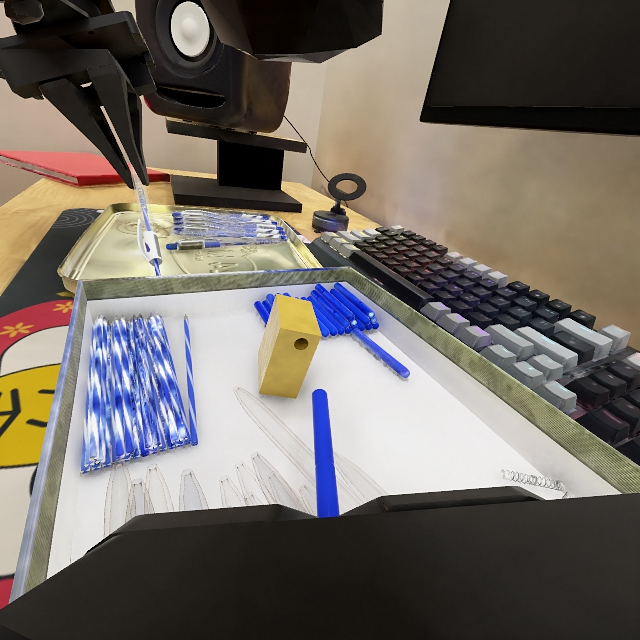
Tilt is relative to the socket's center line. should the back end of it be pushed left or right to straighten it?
right

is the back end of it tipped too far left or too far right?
left

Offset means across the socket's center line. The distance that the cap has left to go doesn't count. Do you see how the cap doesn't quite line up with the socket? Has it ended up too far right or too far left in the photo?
It's ended up too far right.

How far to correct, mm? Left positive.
3.0 mm

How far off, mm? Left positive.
-3.0 mm

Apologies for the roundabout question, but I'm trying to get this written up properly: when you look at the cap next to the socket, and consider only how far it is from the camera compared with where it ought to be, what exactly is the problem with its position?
It's too far from the camera
